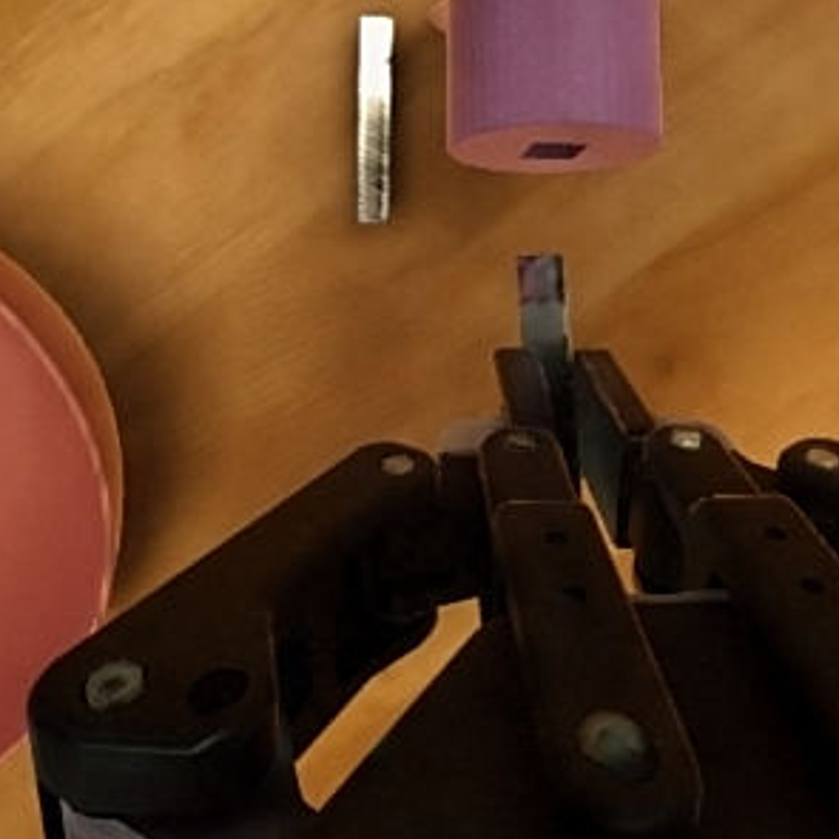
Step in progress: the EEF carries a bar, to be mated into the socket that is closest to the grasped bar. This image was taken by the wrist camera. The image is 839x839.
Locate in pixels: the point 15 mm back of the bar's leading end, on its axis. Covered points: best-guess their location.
[545, 331]
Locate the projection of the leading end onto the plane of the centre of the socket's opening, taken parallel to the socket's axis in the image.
[539, 148]
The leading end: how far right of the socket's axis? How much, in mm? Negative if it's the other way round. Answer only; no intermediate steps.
-3
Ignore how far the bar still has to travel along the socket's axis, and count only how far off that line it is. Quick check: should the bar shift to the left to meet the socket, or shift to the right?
It should shift to the right.
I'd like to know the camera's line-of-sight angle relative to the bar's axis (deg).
75.4
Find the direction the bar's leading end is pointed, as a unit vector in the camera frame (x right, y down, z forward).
[-0.02, -0.96, 0.27]
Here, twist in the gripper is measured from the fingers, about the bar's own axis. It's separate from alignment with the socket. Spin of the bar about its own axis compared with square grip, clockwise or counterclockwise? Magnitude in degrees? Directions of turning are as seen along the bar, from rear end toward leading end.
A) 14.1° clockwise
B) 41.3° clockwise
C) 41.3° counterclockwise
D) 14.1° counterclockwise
D
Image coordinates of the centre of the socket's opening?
[553, 151]
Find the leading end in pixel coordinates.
[541, 261]
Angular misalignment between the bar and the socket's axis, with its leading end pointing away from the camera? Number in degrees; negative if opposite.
9.1
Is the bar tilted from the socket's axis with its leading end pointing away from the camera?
yes
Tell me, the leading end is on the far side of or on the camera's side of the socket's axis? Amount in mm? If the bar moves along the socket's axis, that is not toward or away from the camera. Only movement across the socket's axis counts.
Hard to tell from this view: somewhere between 13 mm to the camera's side and 1 mm to the camera's side. I'd look again from closer, or from another side.
